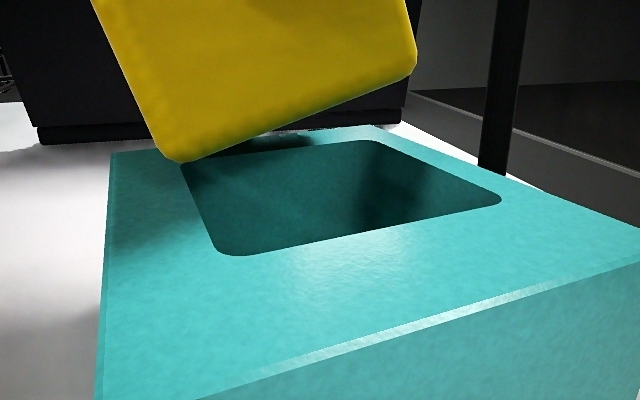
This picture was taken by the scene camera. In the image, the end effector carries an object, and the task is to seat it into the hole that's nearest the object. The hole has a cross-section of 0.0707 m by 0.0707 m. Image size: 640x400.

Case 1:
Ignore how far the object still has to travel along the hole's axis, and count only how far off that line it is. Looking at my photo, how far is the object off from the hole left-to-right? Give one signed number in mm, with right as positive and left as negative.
-13.2 mm
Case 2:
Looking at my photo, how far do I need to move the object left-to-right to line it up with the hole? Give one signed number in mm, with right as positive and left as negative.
+13.2 mm
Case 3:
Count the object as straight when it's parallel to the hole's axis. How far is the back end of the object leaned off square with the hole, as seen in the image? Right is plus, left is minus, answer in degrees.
-17°
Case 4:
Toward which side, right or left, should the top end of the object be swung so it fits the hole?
right
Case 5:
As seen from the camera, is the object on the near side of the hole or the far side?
far
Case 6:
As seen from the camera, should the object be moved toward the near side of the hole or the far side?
near
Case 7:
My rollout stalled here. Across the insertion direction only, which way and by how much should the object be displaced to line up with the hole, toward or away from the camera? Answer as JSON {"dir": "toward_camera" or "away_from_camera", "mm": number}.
{"dir": "toward_camera", "mm": 19.7}
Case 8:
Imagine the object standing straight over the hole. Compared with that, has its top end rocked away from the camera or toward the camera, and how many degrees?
Away from the camera, 4 degrees.
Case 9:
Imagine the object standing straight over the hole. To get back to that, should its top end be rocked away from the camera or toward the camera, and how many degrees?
Toward the camera, 4 degrees.
